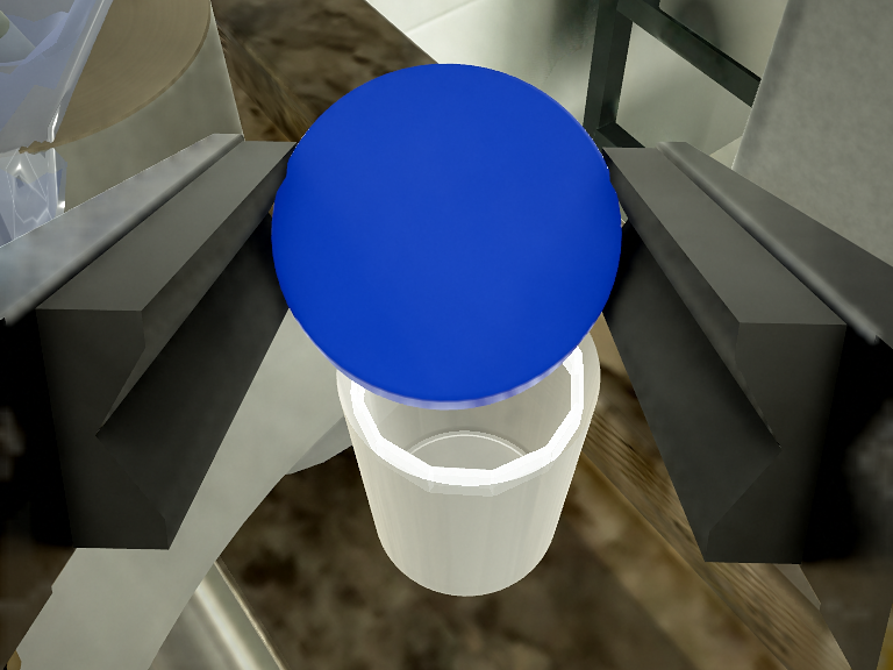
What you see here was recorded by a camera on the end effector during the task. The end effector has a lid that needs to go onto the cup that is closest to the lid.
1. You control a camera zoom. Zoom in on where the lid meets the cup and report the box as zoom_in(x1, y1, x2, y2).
zoom_in(220, 0, 760, 540)
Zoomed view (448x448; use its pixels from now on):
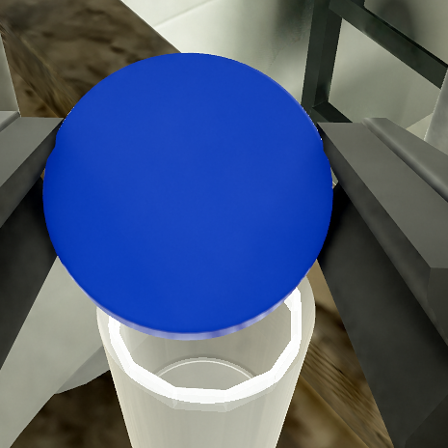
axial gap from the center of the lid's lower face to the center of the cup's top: 31.9 mm
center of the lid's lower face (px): (188, 204)
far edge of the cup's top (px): (205, 233)
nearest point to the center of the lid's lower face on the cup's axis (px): (207, 205)
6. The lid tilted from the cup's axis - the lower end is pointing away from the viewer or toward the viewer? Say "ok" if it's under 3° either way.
away
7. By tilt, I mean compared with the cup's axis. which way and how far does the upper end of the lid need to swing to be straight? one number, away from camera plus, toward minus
+26°
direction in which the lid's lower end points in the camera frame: [0.00, 0.17, 0.99]
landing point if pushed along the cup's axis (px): (189, 308)
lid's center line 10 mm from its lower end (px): (187, 188)
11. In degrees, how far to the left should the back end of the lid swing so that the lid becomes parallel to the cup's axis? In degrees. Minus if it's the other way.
0
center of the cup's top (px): (205, 309)
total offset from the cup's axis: 3.4 mm
